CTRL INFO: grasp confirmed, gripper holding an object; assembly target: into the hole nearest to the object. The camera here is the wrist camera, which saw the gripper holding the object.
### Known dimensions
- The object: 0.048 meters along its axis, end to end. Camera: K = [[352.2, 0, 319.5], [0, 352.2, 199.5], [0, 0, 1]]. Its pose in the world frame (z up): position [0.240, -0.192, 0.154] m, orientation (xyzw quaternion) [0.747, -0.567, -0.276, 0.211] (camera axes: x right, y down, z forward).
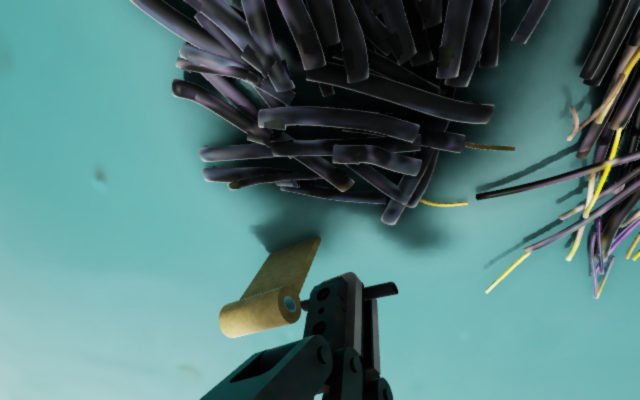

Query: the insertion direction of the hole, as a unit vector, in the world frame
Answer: [-0.73, 0.68, 0.00]

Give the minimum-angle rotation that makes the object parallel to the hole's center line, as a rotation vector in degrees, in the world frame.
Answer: [2, 2, 0]

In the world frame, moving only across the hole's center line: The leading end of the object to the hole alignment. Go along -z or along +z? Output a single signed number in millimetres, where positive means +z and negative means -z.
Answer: -2.1

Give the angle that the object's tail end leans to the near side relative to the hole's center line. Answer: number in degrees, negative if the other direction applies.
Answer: 2

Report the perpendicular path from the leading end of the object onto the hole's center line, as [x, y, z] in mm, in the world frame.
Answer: [1.2, 1.2, -2.1]

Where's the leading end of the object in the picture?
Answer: [304, 306]

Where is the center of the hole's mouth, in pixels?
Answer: [290, 304]

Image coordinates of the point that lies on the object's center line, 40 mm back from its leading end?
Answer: [377, 291]

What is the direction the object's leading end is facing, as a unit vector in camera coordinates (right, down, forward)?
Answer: [-0.80, 0.31, 0.51]

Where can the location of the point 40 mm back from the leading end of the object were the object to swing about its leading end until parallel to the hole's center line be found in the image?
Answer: [377, 286]

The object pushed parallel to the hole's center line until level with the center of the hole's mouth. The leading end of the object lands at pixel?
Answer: [291, 309]
